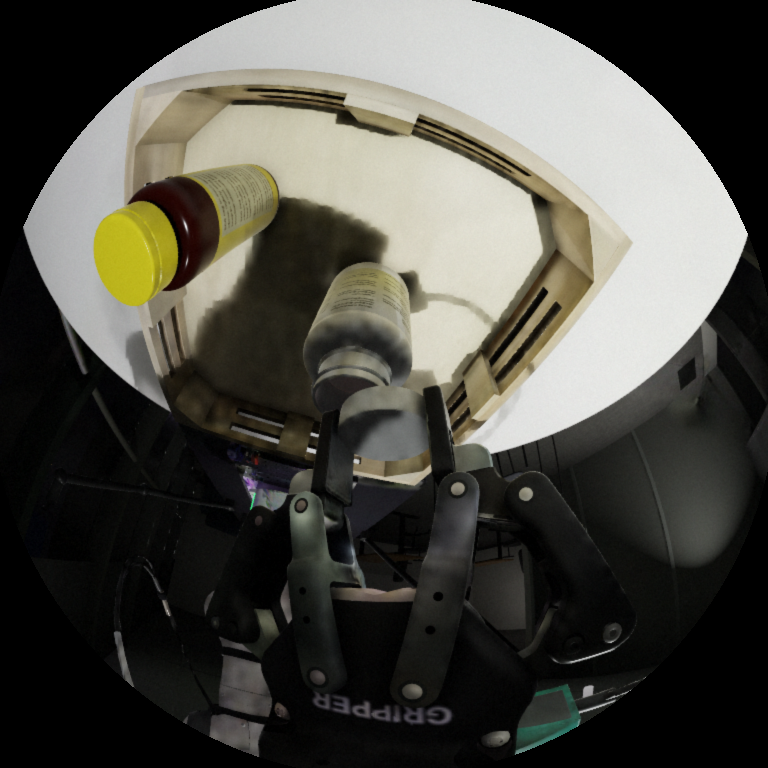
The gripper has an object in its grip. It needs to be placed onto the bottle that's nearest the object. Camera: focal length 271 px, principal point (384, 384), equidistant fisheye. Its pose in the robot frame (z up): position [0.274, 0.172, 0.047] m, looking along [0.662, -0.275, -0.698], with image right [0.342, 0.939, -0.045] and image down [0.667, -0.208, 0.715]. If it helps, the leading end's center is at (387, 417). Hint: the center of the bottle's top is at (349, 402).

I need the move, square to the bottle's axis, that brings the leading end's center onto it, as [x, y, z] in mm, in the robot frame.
[-7.4, -15.3, 0.0]

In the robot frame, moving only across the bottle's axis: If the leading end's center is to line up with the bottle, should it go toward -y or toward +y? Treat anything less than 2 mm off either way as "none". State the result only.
-y

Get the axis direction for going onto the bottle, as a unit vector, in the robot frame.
[0.00, 0.00, -1.00]
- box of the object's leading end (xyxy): [340, 385, 434, 441]
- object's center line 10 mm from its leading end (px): (386, 437)
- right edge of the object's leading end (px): (432, 421)
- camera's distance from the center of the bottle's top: 12.1 cm
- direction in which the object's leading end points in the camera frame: [0.03, -0.72, 0.69]
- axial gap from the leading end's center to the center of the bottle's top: 6.1 mm
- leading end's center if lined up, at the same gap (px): (347, 413)
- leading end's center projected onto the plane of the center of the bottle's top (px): (387, 406)
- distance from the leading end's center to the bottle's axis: 17.0 mm
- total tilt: 1°
